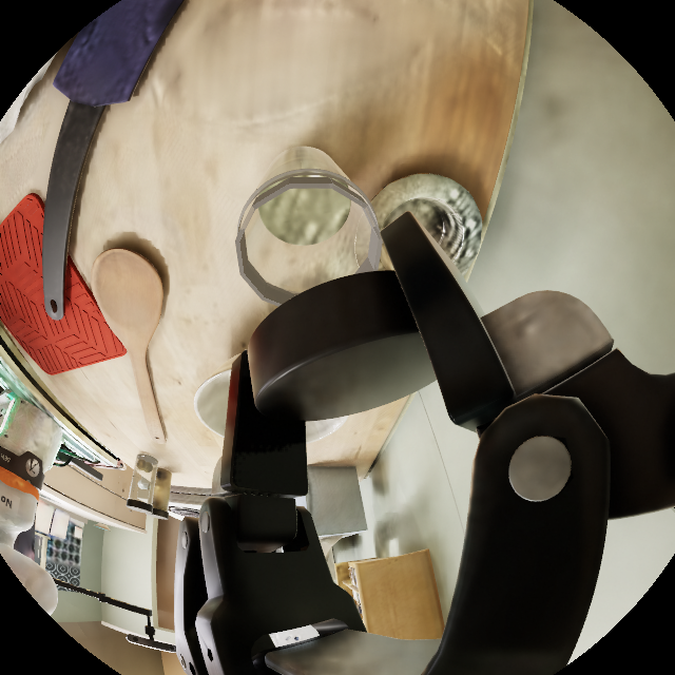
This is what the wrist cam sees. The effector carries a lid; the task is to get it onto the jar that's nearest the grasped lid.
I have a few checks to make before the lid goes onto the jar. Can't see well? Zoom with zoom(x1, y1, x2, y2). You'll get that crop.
zoom(200, 70, 610, 480)
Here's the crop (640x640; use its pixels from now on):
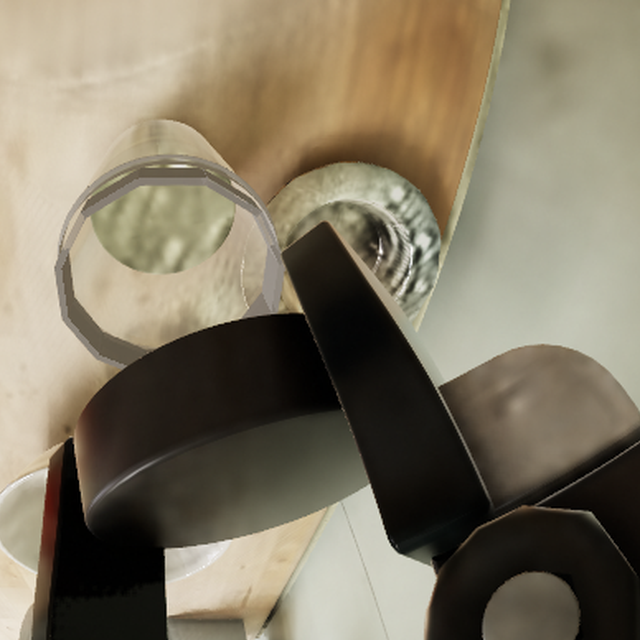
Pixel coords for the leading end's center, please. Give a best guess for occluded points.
[237, 424]
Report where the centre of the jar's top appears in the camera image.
[171, 289]
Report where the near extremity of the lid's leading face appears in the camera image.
[230, 319]
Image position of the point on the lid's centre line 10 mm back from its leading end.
[255, 482]
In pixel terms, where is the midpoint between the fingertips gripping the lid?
[202, 377]
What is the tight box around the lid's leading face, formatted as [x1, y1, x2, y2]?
[74, 311, 385, 488]
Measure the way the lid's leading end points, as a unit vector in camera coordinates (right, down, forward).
[-0.25, -0.85, 0.46]
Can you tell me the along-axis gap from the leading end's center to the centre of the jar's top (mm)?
26.3 mm
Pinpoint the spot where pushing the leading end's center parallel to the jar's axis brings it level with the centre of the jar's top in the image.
[213, 333]
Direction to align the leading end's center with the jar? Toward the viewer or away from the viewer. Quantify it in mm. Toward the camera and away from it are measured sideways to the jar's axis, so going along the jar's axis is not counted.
Toward, 11.9 mm
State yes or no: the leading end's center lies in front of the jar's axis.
No
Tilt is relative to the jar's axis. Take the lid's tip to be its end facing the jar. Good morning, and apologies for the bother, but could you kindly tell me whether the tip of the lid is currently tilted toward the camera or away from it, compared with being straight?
Toward
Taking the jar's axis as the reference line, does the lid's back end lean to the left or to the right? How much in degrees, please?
Right, 4°
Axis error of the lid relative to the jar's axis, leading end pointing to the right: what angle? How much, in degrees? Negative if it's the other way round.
-4
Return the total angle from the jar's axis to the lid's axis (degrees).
18°
